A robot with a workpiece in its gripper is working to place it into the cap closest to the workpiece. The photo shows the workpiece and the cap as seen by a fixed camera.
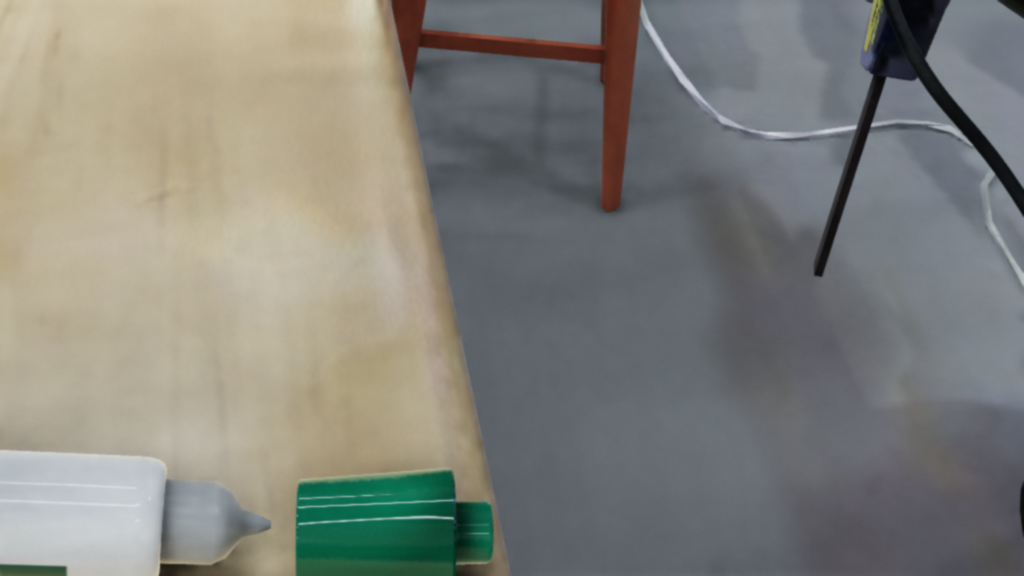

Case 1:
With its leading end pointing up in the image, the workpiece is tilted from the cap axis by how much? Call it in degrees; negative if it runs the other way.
-2
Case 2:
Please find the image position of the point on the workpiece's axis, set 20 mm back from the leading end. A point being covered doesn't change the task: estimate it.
(126, 519)
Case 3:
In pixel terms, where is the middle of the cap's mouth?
(297, 533)
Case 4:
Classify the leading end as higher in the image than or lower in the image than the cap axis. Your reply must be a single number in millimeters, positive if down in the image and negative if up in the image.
-1.3
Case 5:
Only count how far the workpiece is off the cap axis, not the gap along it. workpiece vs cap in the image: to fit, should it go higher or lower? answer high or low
low
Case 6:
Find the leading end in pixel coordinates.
(270, 524)
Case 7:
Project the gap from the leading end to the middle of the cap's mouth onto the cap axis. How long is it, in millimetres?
3.9 mm
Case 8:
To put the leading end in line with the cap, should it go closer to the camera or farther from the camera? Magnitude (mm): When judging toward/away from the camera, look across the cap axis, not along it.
Hard to tell from this view: somewhere between 17.0 mm closer and 1.0 mm farther. I'd look again from closer, or from another side.
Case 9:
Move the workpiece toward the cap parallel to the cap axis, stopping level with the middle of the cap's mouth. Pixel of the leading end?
(298, 524)
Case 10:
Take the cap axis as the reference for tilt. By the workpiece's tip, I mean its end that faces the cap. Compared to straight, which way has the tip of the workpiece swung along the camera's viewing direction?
Away from the camera
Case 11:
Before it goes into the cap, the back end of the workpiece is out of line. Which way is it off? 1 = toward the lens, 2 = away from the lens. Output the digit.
1
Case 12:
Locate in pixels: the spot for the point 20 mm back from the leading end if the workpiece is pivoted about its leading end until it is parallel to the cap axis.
(127, 525)
